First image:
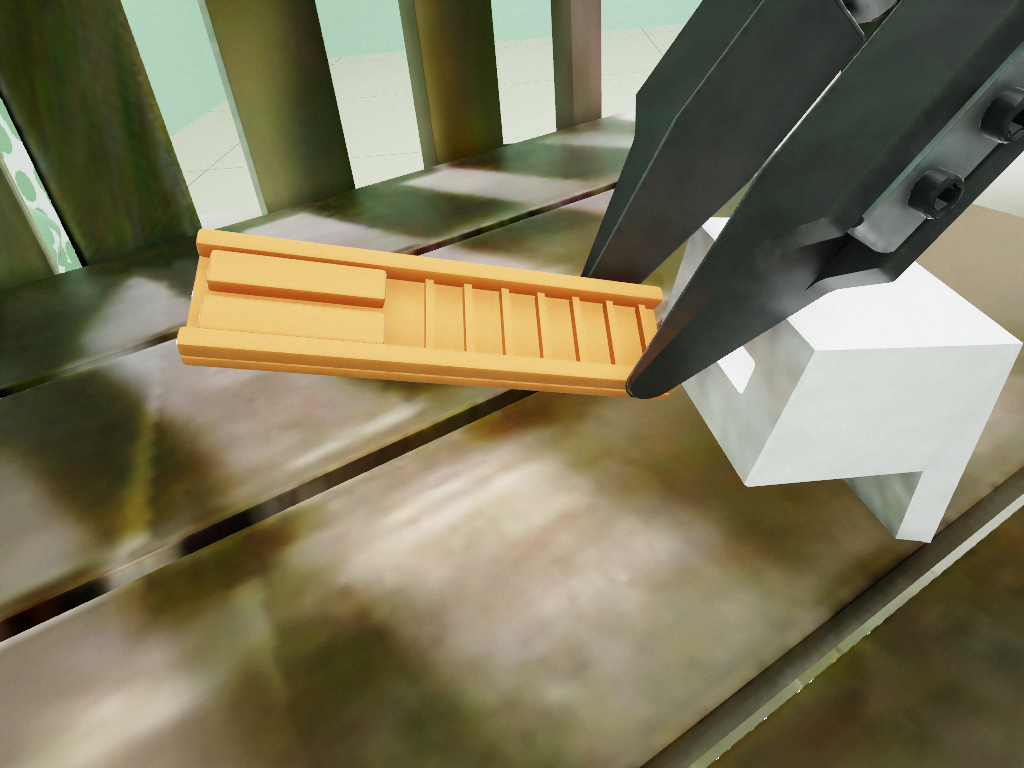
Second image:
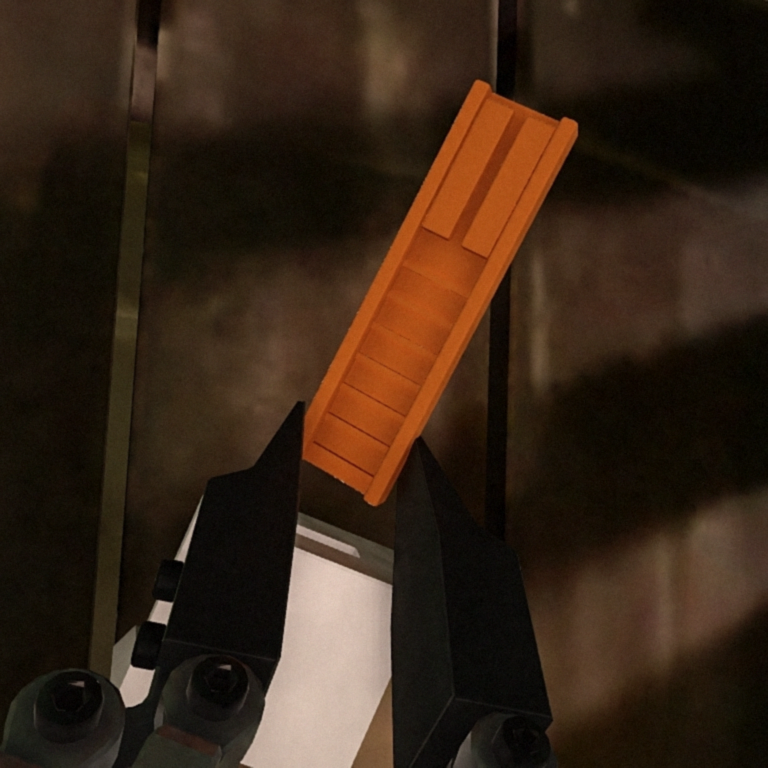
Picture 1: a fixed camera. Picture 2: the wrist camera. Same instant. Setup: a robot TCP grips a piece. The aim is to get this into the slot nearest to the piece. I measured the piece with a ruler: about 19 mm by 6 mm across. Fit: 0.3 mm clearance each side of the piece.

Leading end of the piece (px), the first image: [663, 342]
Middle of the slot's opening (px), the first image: [721, 343]
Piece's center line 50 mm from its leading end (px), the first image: [356, 311]
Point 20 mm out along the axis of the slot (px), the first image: [611, 346]
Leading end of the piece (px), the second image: [334, 479]
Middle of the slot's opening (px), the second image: [308, 533]
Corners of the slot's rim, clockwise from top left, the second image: [257, 508], [356, 548], [360, 558], [256, 517]
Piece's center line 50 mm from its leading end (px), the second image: [466, 224]
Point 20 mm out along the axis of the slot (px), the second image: [353, 430]
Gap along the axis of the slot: 10.7 mm
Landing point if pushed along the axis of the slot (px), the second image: [310, 534]
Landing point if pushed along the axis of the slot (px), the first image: [720, 341]

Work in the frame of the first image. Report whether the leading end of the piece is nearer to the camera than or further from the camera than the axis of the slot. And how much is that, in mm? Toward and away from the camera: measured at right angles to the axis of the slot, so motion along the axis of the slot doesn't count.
Further, 0.2 mm

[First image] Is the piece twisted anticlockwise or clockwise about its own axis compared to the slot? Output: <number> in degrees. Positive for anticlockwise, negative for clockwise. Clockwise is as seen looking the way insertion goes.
-23.0

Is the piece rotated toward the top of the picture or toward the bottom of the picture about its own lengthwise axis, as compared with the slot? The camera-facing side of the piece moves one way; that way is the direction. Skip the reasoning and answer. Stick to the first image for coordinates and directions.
Down

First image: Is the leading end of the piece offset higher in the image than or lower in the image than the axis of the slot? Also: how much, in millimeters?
Higher, 0.3 mm

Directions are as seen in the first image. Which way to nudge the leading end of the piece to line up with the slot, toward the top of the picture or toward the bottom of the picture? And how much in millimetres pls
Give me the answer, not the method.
Down, 0.3 mm

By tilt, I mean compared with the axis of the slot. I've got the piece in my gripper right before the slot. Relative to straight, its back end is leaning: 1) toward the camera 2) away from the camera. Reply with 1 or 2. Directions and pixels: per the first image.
1

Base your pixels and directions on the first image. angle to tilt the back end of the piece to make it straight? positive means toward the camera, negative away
-2.2°

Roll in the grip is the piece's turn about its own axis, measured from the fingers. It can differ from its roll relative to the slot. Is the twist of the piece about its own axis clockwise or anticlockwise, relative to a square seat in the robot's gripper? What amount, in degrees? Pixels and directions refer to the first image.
Clockwise, 24.7°

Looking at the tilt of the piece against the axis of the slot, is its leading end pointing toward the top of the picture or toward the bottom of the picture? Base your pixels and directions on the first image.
Down

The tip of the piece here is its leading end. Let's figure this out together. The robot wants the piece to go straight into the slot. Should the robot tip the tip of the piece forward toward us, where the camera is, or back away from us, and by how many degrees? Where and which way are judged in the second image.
Forward toward us, 6.1 degrees.

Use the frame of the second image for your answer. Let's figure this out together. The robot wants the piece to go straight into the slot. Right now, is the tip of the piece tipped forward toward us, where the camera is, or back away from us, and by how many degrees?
Back away from us, 6.1 degrees.
